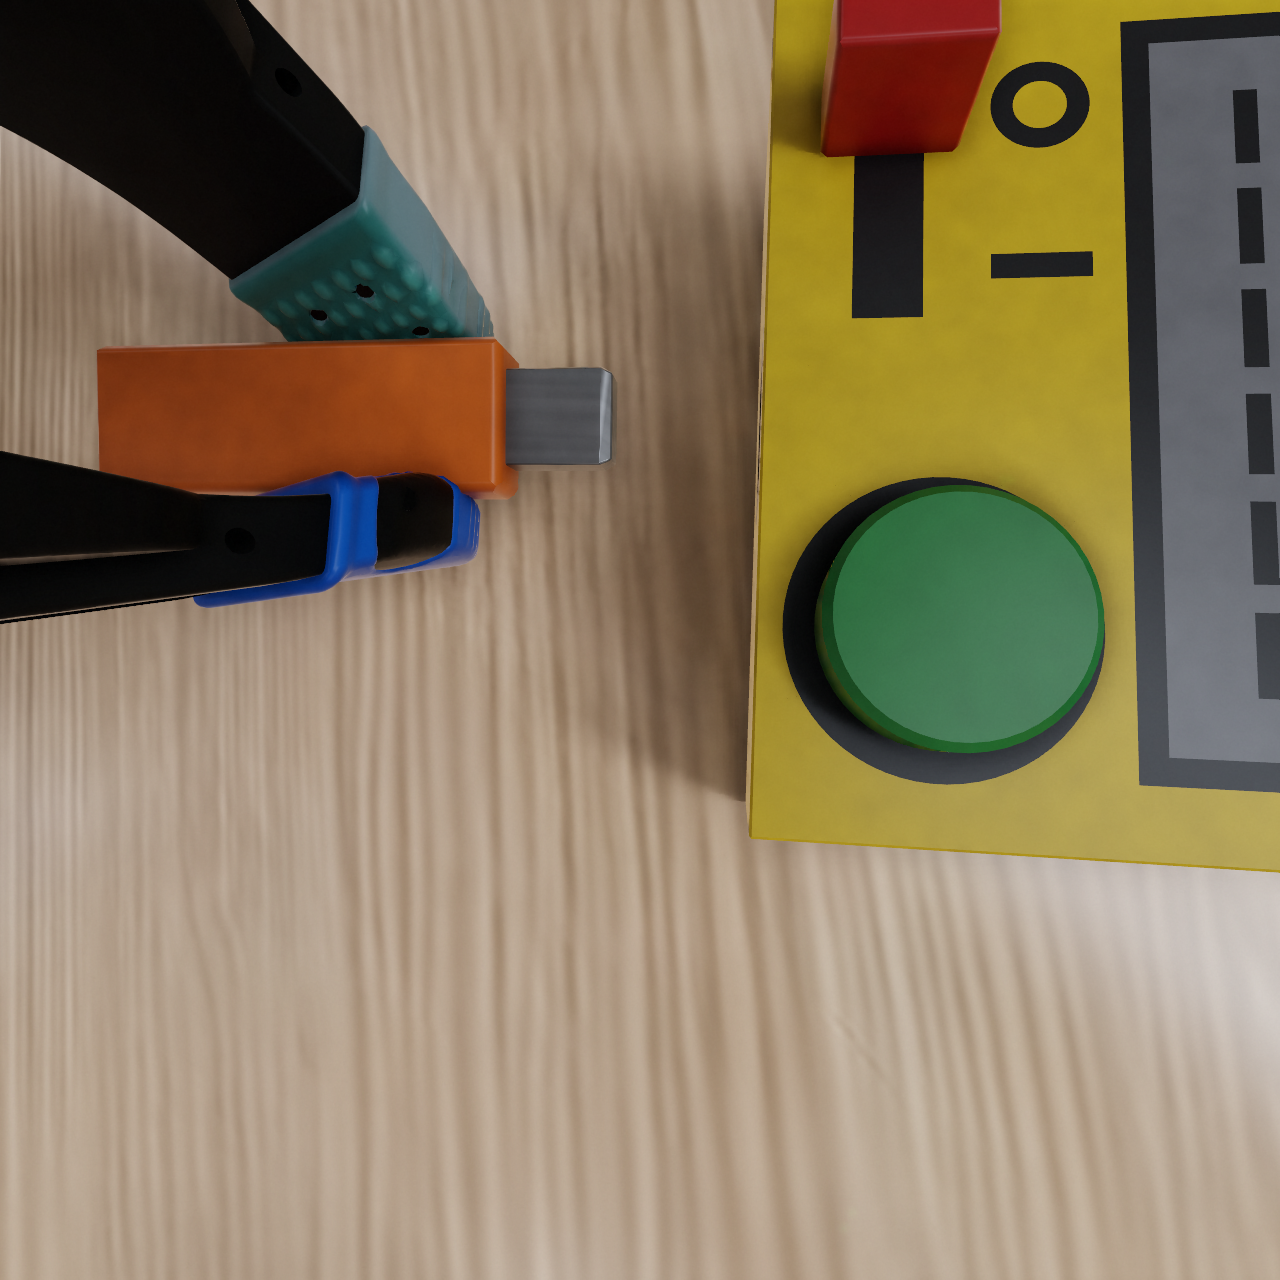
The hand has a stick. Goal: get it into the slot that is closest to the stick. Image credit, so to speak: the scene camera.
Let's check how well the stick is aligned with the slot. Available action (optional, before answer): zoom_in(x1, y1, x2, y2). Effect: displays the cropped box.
zoom_in(250, 160, 810, 720)
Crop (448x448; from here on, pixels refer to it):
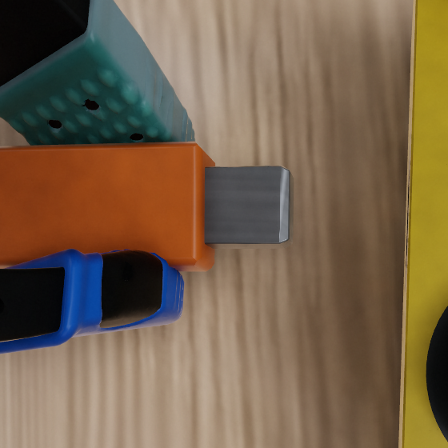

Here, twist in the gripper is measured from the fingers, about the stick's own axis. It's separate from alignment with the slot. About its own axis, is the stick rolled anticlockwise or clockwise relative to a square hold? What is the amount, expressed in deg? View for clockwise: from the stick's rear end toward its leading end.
11 degrees clockwise

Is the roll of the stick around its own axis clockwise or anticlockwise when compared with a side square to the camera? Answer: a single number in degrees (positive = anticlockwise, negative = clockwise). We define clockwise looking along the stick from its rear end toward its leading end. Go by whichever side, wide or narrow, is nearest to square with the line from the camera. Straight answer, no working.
+12

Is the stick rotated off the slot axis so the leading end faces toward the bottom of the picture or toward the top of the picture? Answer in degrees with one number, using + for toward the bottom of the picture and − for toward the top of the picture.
0

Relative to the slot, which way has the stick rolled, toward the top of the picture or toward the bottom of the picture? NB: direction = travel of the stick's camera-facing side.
Down
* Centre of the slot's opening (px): (407, 216)
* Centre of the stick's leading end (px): (291, 207)
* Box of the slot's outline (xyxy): [406, 164, 409, 265]
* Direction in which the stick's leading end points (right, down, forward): [0.99, 0.02, -0.12]
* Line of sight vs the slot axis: 89 degrees
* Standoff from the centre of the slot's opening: 19.0 mm
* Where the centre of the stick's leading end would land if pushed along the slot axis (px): (408, 207)
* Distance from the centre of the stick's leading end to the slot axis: 4.5 mm
